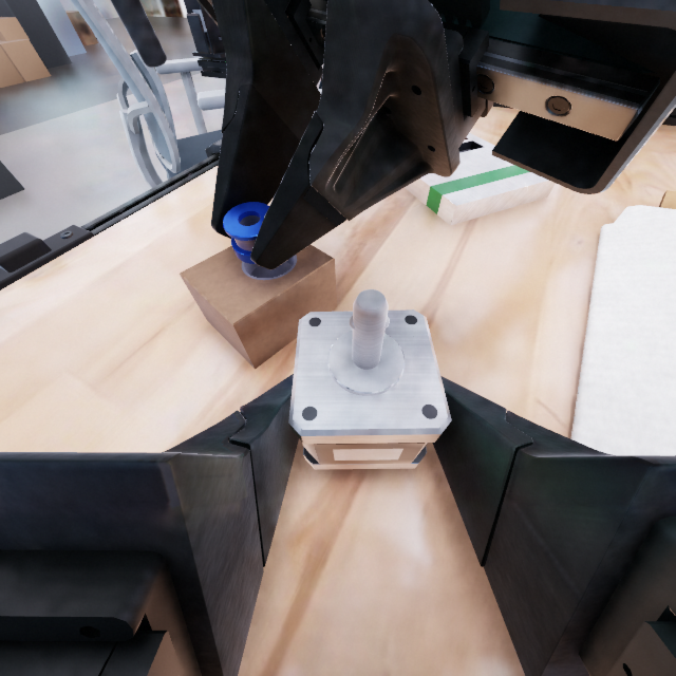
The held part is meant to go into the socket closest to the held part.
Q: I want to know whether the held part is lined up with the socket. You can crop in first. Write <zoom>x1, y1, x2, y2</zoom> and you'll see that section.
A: <zoom>200, 190, 330, 320</zoom>
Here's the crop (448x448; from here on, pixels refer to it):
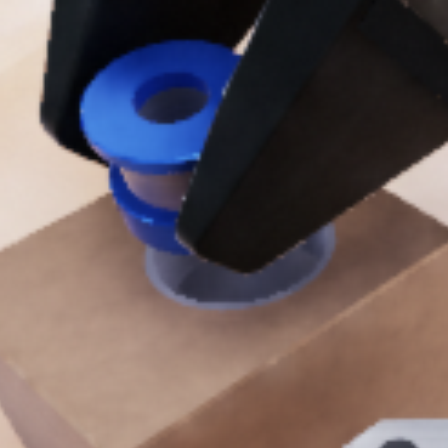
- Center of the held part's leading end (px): (204, 195)
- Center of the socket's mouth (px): (240, 245)
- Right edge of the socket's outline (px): (325, 226)
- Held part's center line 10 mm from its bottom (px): (181, 127)
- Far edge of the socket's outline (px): (226, 196)
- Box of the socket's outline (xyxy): [153, 193, 327, 303]
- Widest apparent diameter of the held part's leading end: 167 px
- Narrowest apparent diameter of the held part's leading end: 115 px
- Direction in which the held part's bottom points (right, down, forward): [0.02, 0.49, 0.87]
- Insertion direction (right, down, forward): [0.03, 0.61, 0.80]
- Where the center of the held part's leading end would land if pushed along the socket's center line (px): (220, 250)
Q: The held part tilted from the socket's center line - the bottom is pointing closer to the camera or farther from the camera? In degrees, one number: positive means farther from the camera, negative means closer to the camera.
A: 8
